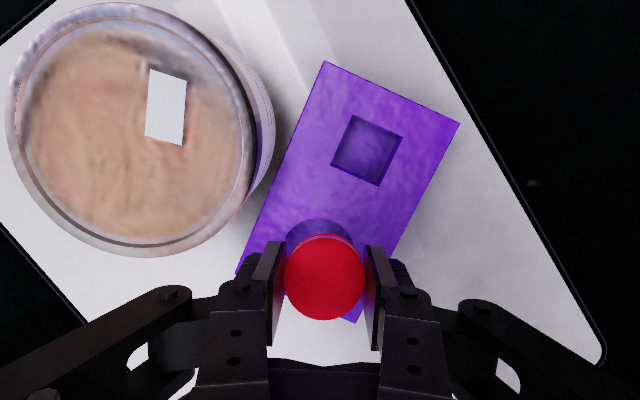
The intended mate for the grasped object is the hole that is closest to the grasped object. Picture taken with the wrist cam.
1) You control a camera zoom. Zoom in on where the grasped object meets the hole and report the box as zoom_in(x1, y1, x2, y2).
zoom_in(220, 170, 400, 350)
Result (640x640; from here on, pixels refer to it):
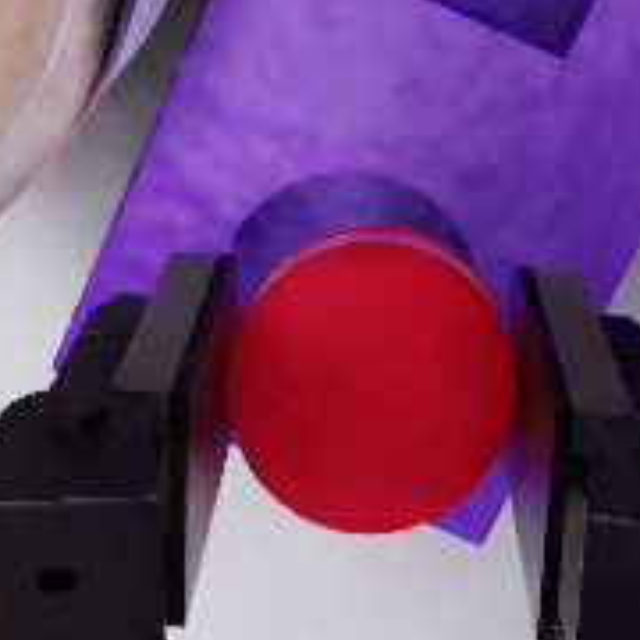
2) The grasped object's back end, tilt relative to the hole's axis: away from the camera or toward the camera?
toward
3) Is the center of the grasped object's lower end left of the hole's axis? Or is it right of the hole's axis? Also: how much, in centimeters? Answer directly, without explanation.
0.32 cm right
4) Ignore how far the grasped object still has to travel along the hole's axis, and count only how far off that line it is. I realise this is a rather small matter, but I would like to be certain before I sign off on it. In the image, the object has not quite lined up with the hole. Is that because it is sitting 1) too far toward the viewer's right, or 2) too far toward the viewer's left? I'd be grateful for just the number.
1
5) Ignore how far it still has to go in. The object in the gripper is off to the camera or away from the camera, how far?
To the camera, 1.7 mm.
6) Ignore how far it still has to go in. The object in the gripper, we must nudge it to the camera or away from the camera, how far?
Away from the camera, 1.7 mm.
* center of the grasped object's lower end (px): [370, 363]
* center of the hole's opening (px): [347, 298]
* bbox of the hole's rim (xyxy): [218, 172, 477, 419]
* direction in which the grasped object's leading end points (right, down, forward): [0.02, -0.01, 1.00]
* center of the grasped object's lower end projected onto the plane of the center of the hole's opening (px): [373, 287]
